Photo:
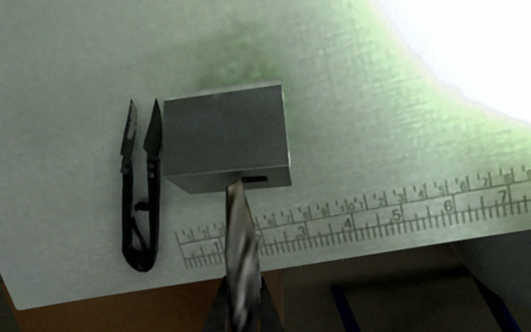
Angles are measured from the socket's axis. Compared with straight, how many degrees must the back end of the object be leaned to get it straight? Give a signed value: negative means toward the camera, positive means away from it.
-14°

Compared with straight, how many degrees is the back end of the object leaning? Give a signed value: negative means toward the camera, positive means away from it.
+14°

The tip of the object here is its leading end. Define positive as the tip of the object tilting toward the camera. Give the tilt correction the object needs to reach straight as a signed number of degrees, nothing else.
-14

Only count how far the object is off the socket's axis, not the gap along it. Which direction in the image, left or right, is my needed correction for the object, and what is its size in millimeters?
Right, 6.1 mm

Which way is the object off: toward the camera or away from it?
Toward the camera, 7.5 mm.

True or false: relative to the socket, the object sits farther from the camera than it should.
False

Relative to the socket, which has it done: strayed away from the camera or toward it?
toward
